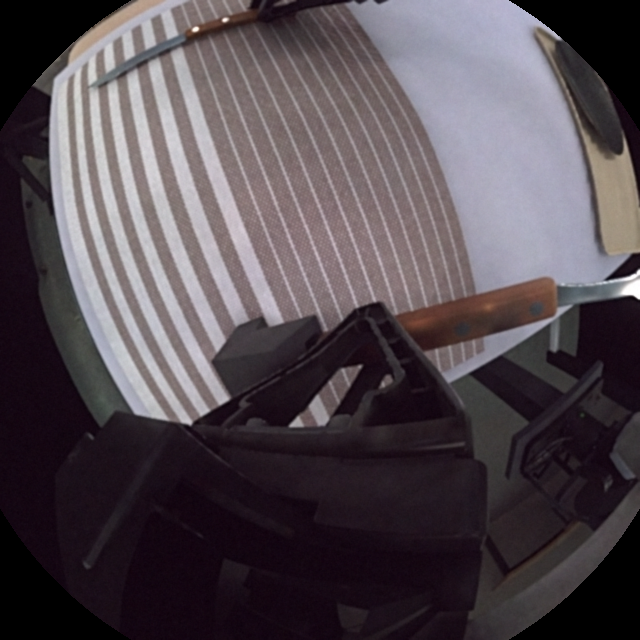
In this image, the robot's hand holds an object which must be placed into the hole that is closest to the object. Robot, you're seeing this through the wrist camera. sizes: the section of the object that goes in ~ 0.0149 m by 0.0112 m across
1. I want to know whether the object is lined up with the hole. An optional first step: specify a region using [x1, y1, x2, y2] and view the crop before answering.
[260, 220, 440, 400]
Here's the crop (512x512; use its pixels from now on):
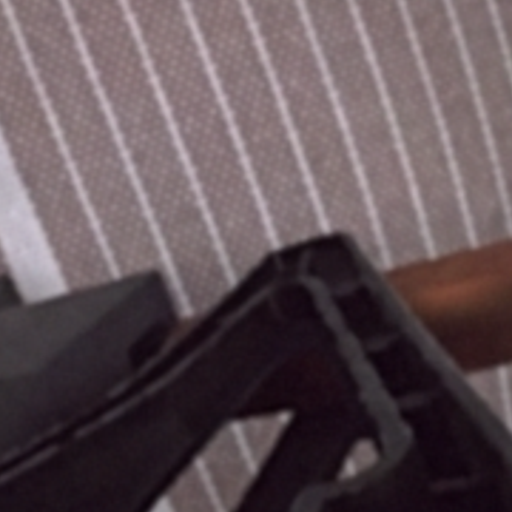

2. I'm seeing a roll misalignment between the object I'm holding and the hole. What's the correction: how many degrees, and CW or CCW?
12° CW

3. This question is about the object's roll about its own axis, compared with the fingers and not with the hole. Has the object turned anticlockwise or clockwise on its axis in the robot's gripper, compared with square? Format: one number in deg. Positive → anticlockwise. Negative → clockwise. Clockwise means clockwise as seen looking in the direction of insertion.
-2

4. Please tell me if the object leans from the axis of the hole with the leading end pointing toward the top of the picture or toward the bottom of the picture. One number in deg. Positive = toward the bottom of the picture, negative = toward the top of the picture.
+1

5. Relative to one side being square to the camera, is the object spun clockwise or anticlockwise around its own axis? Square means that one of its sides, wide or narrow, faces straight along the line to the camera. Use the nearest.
anticlockwise

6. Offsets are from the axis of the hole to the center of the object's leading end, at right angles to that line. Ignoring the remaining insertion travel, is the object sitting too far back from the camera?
Yes.

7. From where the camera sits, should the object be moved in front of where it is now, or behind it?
in front
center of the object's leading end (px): (184, 374)
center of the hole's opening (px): (164, 377)
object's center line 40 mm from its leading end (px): (435, 323)
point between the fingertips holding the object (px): (347, 305)
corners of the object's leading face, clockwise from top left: (175, 319), (214, 384), (194, 428), (150, 361)
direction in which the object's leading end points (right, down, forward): [-0.81, 0.22, 0.54]
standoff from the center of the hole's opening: 2.6 mm
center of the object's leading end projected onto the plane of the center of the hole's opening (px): (170, 376)
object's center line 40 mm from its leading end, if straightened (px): (436, 328)
